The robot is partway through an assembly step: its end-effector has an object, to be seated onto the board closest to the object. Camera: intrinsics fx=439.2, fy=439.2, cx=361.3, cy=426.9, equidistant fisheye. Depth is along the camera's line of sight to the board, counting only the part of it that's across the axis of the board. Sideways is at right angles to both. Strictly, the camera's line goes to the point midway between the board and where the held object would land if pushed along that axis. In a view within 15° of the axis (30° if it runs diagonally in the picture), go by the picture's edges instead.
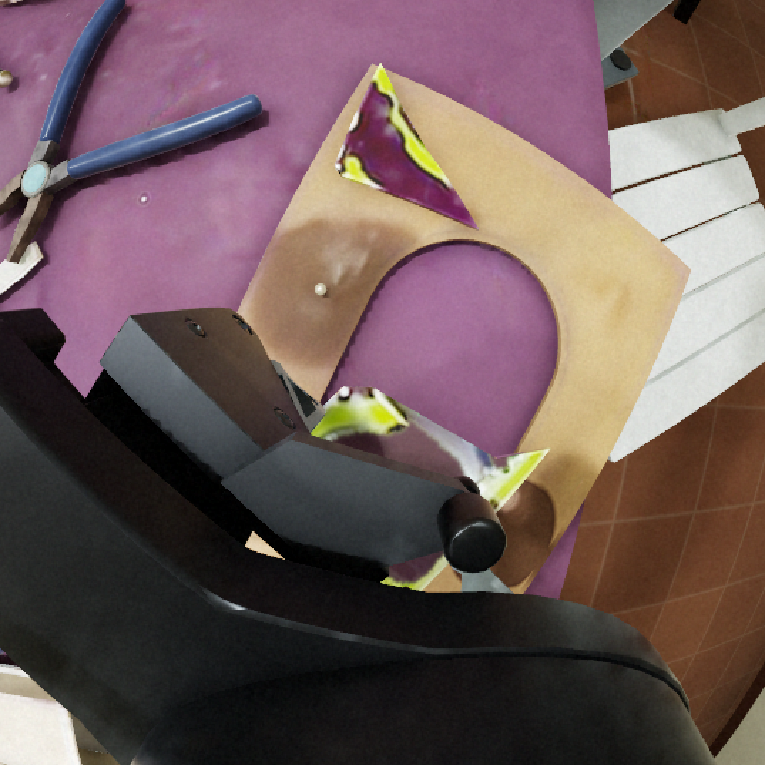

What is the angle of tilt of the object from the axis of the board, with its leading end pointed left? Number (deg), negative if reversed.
8
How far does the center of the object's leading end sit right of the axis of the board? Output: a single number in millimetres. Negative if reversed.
-26.9
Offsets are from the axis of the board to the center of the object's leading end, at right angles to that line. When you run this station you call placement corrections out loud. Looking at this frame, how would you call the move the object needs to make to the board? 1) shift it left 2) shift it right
2
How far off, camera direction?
4.5 mm too far from the camera.
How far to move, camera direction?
4.5 mm toward the camera.
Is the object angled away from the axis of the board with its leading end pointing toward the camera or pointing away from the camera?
away
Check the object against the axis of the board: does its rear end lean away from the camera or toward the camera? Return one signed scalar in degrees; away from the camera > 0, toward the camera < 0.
-4
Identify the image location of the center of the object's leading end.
(379, 489)
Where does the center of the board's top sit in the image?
(430, 418)
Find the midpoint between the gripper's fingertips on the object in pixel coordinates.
(381, 498)
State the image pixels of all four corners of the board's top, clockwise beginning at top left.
(371, 62), (692, 269), (453, 684), (143, 571)
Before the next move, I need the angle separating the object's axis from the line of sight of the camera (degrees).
18 degrees
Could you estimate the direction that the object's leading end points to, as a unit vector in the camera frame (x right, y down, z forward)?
[-0.14, -0.12, 0.98]
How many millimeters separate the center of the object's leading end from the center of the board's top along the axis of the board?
30.9 mm
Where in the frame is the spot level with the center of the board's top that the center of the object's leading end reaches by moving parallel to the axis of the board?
(373, 459)
